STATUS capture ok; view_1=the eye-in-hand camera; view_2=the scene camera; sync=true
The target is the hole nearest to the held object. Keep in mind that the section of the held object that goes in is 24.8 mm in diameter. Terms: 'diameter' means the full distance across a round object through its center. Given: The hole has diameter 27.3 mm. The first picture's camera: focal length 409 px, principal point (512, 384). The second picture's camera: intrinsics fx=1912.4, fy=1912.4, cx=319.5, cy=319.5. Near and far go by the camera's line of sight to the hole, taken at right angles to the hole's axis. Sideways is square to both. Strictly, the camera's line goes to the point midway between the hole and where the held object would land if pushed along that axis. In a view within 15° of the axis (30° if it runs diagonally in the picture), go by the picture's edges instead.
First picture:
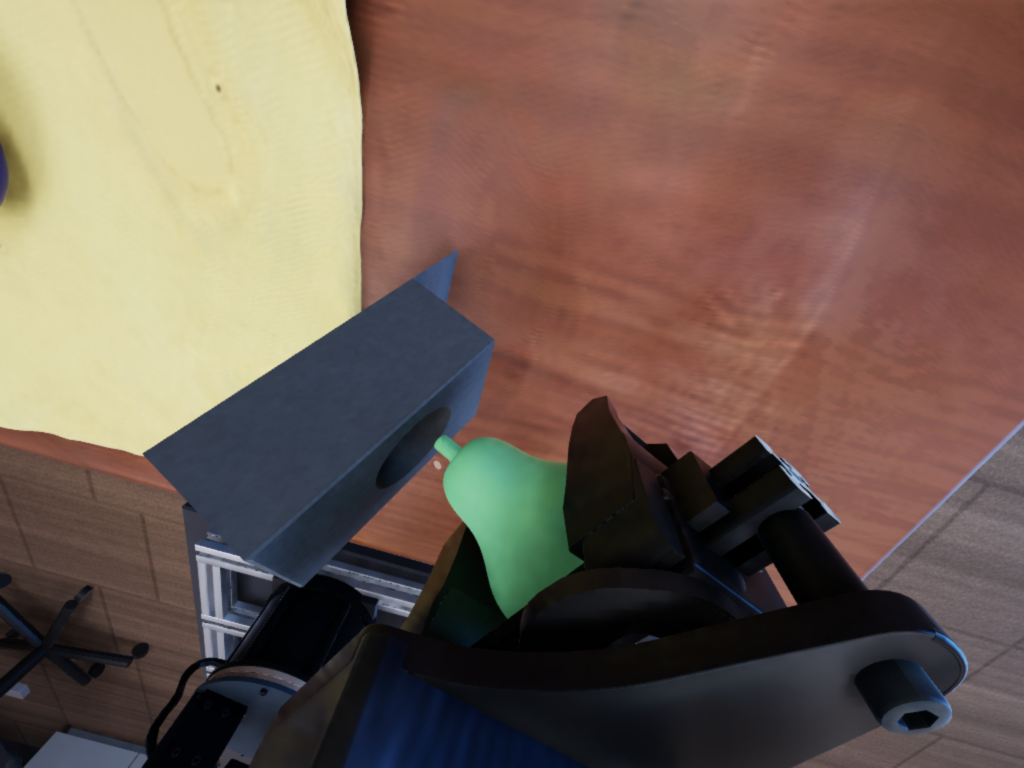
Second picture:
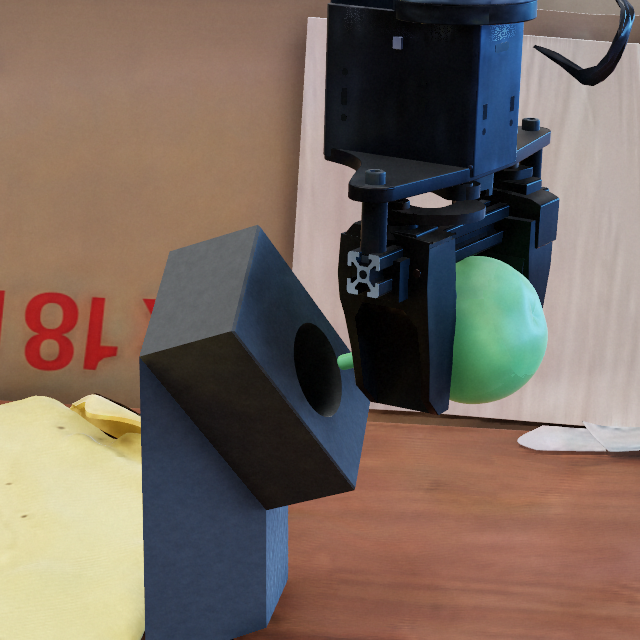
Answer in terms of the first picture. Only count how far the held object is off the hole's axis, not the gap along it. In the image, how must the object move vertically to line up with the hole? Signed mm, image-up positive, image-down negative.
-5 mm
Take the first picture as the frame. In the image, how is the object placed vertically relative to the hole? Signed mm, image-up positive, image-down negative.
+5 mm
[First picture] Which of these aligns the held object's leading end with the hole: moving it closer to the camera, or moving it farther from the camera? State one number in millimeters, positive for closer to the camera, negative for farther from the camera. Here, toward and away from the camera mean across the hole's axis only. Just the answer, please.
-3
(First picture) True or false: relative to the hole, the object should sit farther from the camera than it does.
True
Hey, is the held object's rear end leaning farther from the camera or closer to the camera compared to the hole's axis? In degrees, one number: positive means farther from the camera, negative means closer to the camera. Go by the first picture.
1
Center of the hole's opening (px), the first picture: (415, 447)
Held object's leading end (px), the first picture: (438, 439)
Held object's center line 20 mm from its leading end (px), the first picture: (498, 490)
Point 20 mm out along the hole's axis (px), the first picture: (473, 497)
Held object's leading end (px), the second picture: (339, 363)
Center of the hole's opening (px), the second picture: (318, 369)
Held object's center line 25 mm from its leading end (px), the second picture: (418, 343)
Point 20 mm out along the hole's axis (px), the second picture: (380, 353)
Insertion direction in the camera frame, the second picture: [-0.87, 0.24, 0.44]
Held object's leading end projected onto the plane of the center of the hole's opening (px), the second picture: (327, 366)
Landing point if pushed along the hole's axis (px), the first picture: (426, 430)
